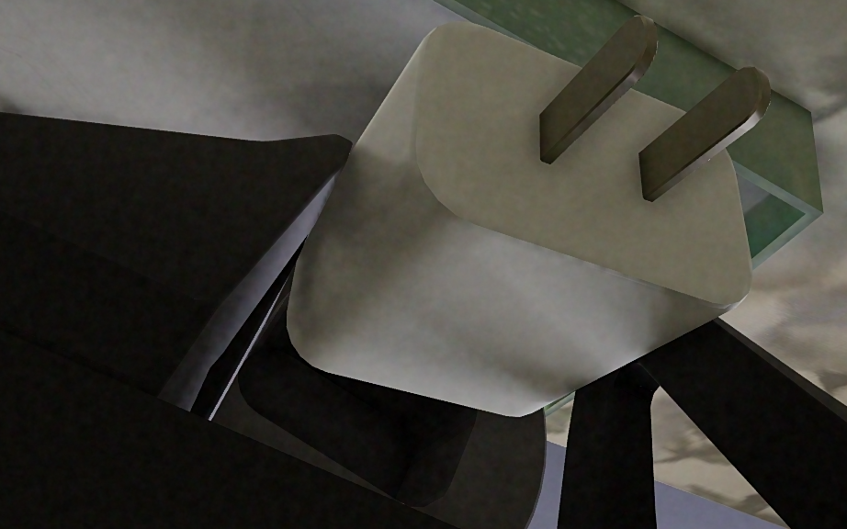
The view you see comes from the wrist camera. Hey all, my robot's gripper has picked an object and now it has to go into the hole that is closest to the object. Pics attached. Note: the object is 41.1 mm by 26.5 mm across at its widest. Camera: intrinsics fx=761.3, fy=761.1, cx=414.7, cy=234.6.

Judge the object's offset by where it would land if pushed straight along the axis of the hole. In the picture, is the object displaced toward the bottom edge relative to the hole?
No
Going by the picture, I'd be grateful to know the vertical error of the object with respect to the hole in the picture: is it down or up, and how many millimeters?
Up, 1 mm
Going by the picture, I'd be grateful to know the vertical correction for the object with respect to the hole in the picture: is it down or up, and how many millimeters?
Down, 1 mm
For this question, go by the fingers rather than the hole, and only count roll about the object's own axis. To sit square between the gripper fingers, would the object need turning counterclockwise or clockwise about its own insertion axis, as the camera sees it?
Clockwise
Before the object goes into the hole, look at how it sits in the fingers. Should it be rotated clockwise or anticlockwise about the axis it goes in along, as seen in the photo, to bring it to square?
It should be rotated clockwise.
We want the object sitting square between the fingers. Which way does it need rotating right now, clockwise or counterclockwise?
It needs rotating clockwise, by 13°.
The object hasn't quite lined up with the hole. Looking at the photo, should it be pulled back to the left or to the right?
It should be pulled back to the right.
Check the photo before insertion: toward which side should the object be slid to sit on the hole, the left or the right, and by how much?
The right, 2 mm
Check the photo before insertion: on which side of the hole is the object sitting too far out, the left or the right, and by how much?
The left, 2 mm
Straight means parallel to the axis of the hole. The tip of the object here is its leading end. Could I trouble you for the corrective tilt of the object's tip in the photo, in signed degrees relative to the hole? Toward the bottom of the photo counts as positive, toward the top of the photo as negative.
+2°
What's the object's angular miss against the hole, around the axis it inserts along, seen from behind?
21 degrees counterclockwise
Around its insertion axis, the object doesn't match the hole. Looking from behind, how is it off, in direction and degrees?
Counter-clockwise by 21°
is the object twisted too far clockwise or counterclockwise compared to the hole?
counterclockwise
